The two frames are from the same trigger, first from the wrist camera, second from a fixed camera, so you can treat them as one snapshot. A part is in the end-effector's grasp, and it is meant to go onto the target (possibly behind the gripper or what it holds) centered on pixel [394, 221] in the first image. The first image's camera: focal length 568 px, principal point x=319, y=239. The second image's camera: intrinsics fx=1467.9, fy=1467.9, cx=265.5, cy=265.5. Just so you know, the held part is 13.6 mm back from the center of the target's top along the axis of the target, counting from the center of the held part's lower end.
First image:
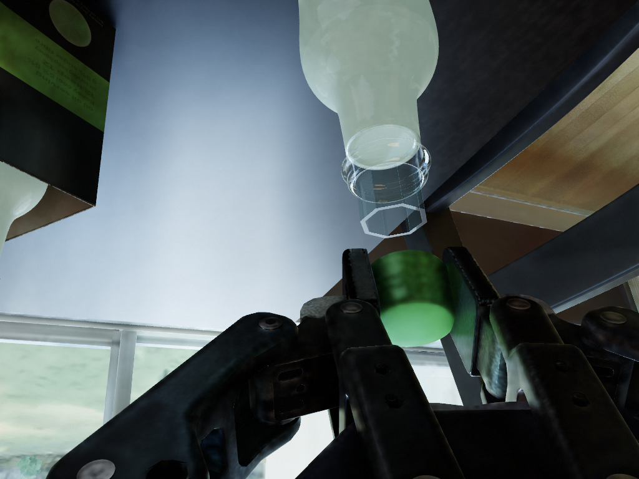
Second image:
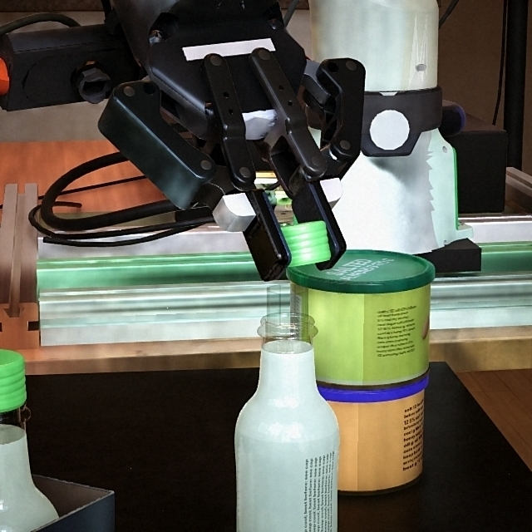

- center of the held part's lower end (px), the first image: x=405, y=276
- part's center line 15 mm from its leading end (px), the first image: x=411, y=317
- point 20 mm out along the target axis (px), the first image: x=403, y=283
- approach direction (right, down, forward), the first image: [-0.07, -0.88, 0.47]
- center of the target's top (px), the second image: x=287, y=289
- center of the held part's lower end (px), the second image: x=303, y=263
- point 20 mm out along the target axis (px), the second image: x=287, y=246
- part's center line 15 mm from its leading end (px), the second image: x=298, y=230
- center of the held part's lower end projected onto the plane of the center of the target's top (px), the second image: x=303, y=292
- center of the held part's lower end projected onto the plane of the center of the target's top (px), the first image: x=399, y=236
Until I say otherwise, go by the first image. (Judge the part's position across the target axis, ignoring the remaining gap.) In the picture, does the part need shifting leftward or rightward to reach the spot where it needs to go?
It needs shifting leftward.
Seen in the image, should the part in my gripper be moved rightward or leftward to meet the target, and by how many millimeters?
Leftward, 0.9 mm
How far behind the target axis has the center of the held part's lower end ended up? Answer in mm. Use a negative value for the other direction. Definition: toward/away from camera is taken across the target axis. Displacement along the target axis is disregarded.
9.8
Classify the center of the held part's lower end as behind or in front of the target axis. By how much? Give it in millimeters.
behind, 9.8 mm
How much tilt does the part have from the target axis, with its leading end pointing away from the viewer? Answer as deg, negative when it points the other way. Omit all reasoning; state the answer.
14
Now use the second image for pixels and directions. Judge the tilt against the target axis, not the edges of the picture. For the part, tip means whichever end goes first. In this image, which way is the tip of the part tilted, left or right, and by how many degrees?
Right, 9 degrees
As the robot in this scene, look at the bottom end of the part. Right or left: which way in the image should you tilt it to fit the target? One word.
left
